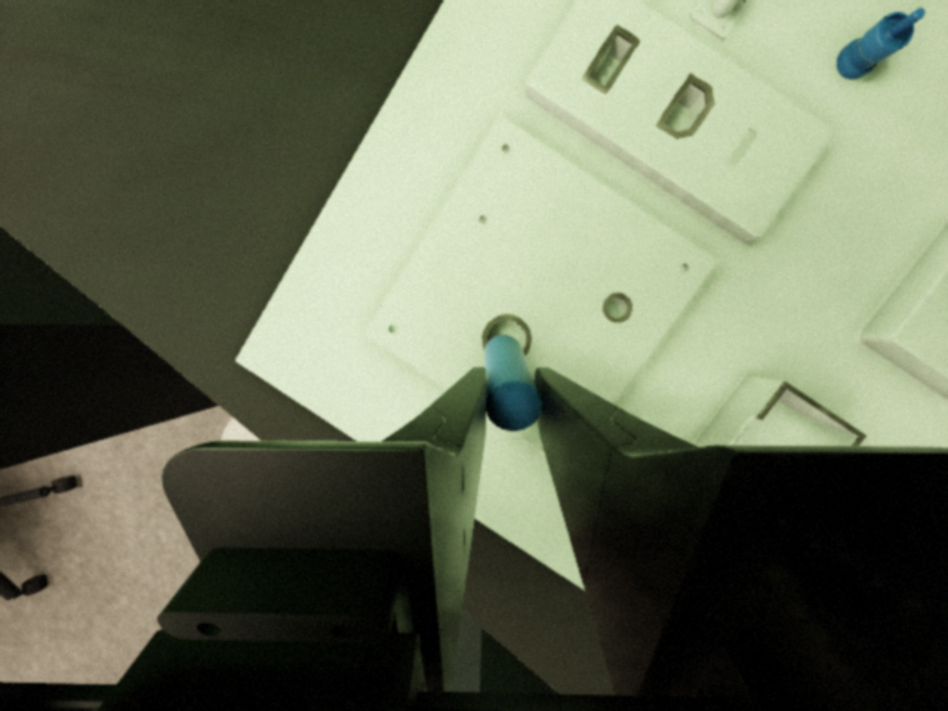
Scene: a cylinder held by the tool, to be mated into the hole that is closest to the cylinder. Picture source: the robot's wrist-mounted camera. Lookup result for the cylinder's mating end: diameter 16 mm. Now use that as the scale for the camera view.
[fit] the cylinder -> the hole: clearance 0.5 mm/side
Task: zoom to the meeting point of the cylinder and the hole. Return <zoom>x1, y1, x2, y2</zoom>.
<zoom>450, 280, 600, 430</zoom>
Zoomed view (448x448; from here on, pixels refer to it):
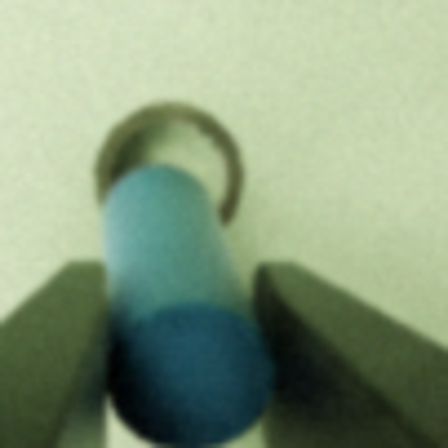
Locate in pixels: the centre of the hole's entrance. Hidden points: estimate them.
(168, 179)
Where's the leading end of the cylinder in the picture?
(158, 218)
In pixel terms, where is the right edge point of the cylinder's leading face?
(215, 217)
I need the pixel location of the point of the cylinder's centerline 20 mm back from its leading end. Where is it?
(168, 268)
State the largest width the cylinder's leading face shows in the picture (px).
114
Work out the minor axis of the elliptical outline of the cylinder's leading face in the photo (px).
107
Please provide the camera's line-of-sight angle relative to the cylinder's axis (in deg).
18.3
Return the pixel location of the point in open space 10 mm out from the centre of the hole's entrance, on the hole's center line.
(172, 182)
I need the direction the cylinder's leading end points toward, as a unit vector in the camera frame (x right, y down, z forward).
[0.02, -0.32, 0.95]
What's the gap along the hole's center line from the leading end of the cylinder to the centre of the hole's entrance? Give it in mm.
Can't tell exactly when looking along the axis: roughly 0 to 10 mm. A side view would help.
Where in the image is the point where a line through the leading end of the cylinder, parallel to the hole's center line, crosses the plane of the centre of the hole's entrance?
(156, 215)
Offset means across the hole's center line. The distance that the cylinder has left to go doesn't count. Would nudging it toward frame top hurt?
No
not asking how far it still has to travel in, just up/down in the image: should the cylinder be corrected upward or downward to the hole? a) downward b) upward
b
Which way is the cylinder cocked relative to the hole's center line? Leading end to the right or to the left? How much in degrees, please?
1.5 degrees left
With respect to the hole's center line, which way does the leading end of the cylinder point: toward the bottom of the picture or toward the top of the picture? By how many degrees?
13.6 degrees up
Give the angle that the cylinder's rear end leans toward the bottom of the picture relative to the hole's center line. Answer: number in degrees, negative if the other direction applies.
13.6
